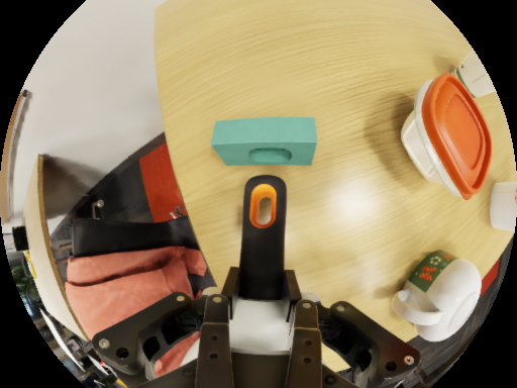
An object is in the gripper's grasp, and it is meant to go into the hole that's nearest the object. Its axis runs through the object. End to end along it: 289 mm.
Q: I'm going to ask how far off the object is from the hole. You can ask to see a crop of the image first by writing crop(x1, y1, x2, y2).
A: crop(110, 90, 350, 330)
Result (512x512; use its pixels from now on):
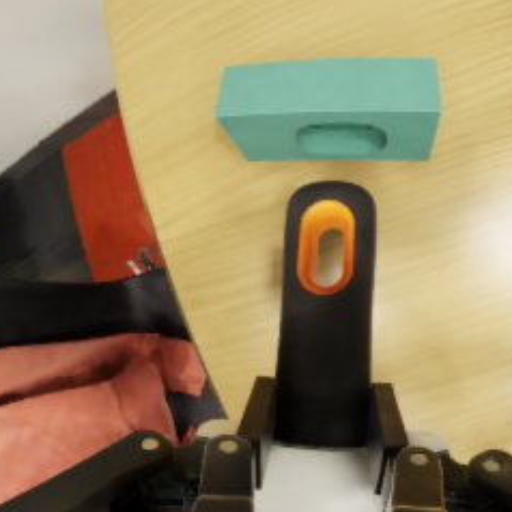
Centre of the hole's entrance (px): (340, 139)
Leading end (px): (333, 186)
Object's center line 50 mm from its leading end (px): (327, 307)
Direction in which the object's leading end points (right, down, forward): [0.05, -0.95, 0.29]
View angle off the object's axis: 67 deg
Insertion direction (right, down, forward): [0.06, -0.96, 0.28]
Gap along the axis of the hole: 16.2 mm
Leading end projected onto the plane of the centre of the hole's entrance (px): (334, 151)
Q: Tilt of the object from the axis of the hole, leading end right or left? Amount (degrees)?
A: Left, 1 deg
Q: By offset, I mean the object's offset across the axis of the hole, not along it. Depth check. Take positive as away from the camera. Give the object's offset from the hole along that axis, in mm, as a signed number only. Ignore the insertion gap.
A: +11.0
